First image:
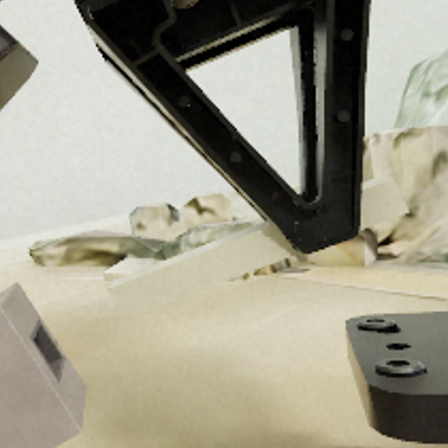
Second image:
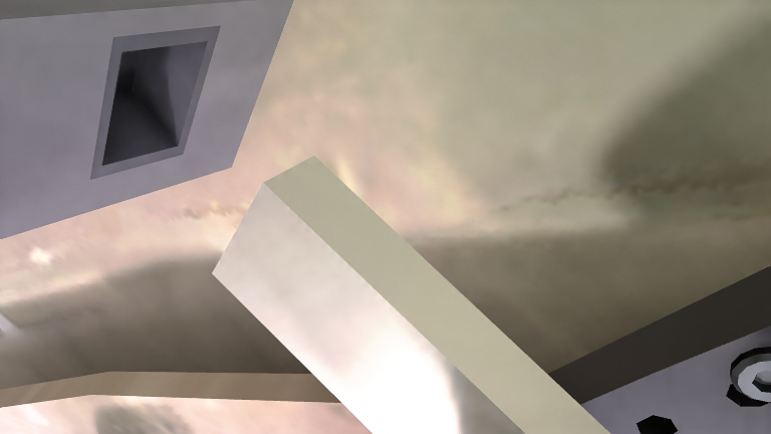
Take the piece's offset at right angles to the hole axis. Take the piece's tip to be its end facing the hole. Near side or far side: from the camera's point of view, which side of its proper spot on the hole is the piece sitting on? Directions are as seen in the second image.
Near side

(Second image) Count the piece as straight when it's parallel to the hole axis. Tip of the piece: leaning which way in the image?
Left

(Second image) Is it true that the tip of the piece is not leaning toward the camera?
No

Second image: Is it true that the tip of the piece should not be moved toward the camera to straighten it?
Yes
